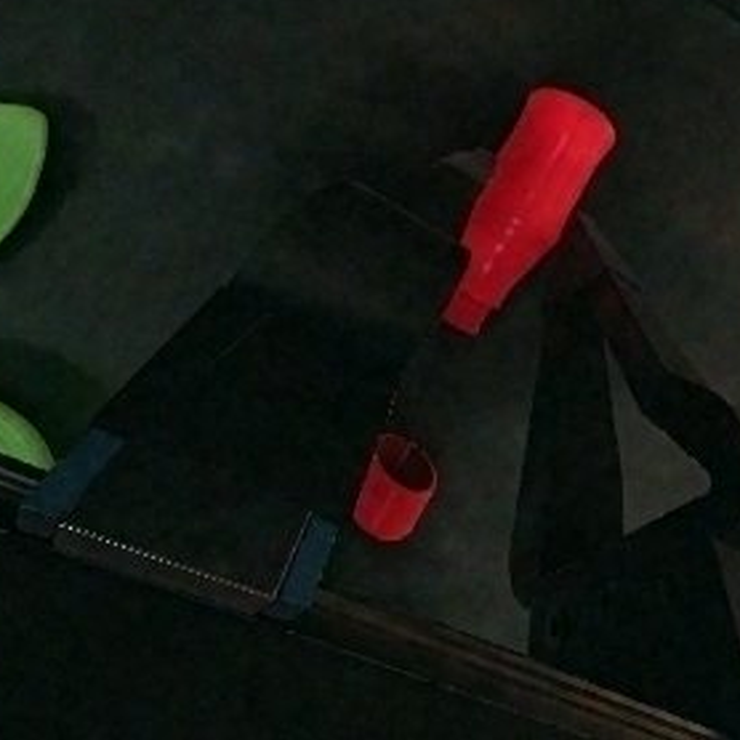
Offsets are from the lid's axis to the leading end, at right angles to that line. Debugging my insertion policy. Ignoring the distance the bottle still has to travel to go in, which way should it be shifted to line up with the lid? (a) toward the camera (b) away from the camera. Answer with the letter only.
b

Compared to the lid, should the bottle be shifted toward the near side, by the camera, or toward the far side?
Toward the far side, 3.7 mm.

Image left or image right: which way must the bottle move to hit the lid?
Image right

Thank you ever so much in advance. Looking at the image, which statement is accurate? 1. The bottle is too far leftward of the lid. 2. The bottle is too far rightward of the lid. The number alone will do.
1
